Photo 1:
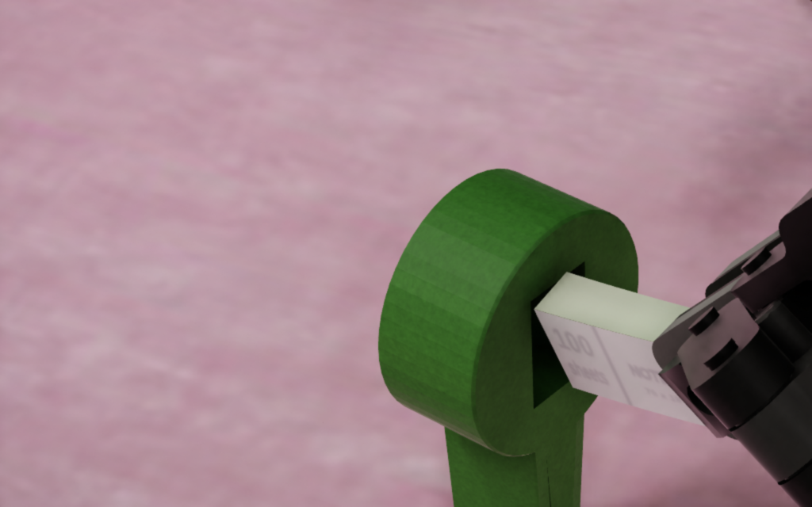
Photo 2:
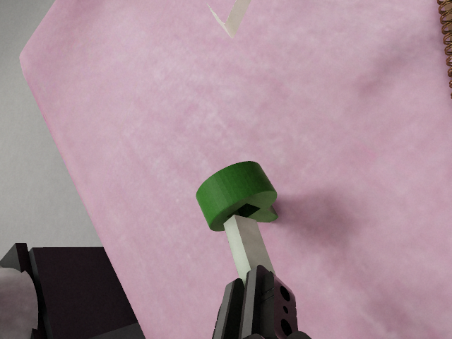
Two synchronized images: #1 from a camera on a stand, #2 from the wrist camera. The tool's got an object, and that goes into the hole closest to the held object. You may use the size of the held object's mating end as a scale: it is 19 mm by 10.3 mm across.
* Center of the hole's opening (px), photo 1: [559, 335]
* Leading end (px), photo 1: [569, 330]
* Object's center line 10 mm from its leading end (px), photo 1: [612, 340]
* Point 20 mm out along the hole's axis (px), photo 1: [649, 377]
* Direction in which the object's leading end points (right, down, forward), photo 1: [-0.70, -0.17, 0.69]
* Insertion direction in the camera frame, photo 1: [-0.75, -0.35, 0.55]
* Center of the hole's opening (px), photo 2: [244, 212]
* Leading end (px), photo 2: [240, 221]
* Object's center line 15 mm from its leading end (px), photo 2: [248, 244]
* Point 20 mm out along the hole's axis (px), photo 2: [259, 241]
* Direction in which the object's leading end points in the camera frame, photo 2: [-0.28, -0.72, 0.63]
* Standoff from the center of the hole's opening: 5.2 mm
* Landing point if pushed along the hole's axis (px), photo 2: [236, 214]
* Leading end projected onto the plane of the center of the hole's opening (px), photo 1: [546, 319]

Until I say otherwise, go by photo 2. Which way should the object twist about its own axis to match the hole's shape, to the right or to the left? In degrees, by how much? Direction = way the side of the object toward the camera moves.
Right, 14 degrees

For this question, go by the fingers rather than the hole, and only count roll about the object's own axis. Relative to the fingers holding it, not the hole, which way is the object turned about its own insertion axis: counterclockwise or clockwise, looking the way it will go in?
Counterclockwise

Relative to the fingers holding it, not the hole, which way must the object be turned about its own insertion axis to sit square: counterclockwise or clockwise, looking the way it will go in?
Clockwise

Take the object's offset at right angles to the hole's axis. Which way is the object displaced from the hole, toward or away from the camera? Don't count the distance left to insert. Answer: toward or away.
toward

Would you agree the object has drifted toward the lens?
Yes

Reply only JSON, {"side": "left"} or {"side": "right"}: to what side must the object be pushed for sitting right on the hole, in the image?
{"side": "right"}

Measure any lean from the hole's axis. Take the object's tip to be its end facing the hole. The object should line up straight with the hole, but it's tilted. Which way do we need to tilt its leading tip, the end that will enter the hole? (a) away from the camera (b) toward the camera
b

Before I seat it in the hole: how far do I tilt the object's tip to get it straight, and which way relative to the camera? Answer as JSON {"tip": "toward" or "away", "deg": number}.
{"tip": "toward", "deg": 12}
